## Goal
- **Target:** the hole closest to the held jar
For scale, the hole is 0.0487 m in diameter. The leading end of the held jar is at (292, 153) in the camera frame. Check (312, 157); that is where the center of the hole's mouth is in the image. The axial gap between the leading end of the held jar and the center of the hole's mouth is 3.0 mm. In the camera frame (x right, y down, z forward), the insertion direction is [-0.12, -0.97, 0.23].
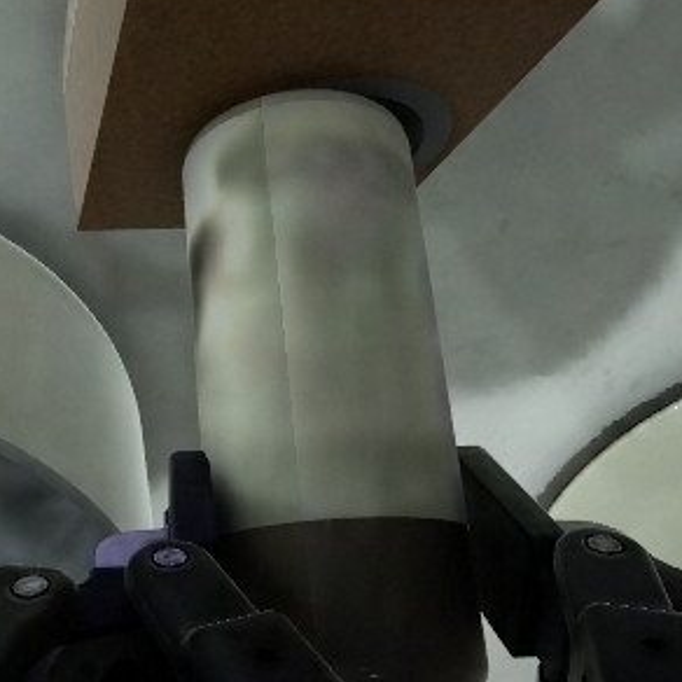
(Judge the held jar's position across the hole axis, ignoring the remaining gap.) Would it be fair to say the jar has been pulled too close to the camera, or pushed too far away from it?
pulled
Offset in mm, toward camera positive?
10 mm
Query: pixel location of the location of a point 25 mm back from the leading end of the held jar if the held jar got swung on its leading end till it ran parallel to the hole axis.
(310, 265)
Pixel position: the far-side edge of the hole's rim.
(318, 202)
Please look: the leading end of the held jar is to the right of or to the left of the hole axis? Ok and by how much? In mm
left, 4 mm
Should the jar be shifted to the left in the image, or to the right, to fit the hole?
It should be shifted to the right.
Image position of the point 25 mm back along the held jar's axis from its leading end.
(301, 261)
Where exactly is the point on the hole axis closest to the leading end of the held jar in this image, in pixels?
(314, 169)
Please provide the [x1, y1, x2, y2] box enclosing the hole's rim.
[203, 95, 424, 206]
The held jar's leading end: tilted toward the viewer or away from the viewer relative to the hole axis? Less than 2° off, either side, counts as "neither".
away
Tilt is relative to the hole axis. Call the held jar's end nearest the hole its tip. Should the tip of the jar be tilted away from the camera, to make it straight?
No
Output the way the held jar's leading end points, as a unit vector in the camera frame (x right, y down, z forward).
[-0.03, -0.95, 0.30]
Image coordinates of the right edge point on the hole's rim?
(426, 134)
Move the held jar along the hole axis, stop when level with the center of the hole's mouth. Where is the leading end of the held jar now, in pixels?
(290, 140)
